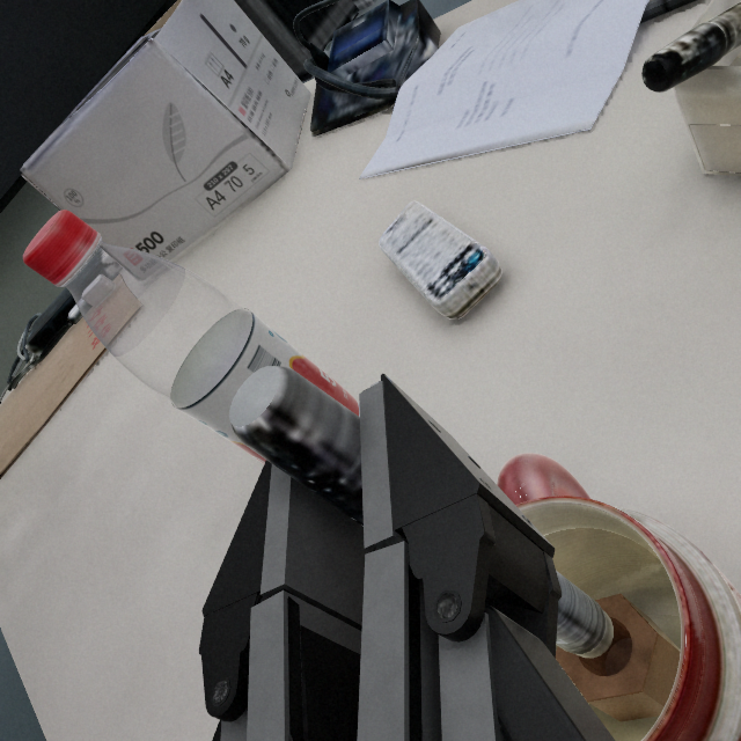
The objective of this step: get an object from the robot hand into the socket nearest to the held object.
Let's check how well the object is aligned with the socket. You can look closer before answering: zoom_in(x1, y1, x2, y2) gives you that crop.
zoom_in(510, 530, 720, 740)
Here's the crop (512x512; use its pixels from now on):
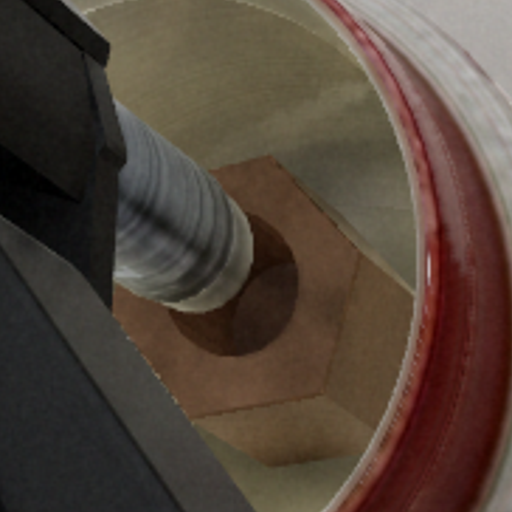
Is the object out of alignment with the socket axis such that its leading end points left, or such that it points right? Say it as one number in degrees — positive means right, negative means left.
-1
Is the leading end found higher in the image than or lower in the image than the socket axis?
Lower
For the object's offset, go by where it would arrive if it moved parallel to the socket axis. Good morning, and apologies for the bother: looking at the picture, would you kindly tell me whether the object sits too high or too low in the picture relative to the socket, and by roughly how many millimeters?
Too low, by 4.8 mm
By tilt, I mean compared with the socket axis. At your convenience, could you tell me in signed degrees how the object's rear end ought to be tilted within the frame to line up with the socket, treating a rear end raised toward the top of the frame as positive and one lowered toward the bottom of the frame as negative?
+2°
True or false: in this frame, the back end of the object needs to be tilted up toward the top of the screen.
True
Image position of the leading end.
(198,251)
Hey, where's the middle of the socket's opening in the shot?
(229,281)
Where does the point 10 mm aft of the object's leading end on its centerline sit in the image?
(164,227)
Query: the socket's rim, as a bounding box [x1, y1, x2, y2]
[163, 210, 298, 356]
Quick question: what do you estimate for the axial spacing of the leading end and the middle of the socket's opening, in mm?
22.9 mm
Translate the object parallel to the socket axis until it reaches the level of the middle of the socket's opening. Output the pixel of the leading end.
(274,306)
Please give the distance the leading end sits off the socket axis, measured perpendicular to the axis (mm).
7.3 mm
